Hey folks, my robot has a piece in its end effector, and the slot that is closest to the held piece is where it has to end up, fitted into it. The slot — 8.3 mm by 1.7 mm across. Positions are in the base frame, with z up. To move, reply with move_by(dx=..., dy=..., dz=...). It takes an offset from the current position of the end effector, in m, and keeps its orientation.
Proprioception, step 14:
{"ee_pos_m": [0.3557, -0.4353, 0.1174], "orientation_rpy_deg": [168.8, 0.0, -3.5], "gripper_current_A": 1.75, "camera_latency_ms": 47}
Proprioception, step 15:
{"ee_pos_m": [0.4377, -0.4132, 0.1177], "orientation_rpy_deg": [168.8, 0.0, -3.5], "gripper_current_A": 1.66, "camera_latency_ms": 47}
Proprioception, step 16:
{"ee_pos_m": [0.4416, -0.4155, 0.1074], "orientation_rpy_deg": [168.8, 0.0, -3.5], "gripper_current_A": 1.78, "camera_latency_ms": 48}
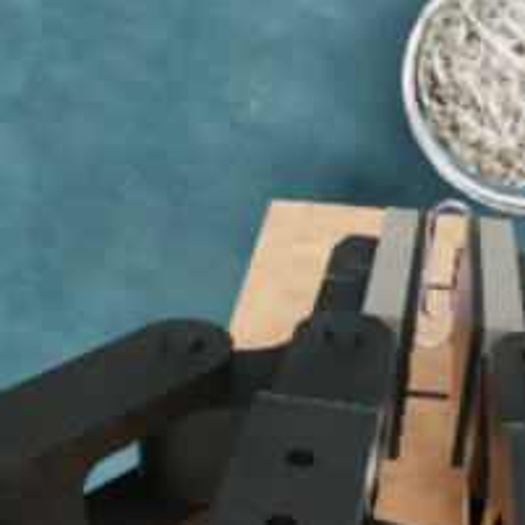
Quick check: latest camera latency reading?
48 ms
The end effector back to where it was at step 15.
move_by(dx=-0.0039, dy=0.0023, dz=0.0103)
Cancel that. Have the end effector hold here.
move_by(dx=0.0000, dy=0.0000, dz=0.0000)
